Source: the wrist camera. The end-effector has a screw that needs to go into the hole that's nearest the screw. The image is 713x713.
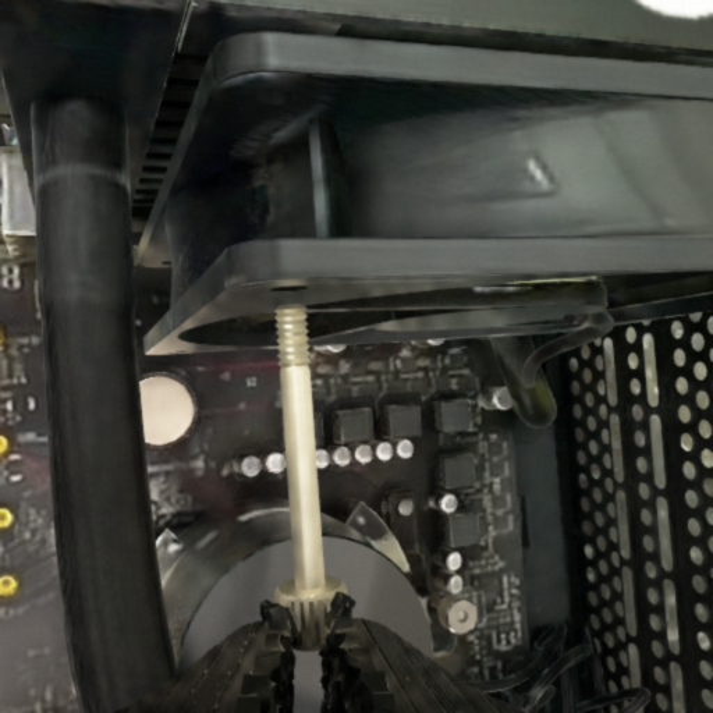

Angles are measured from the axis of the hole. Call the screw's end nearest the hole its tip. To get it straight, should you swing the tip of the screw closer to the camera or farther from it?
farther
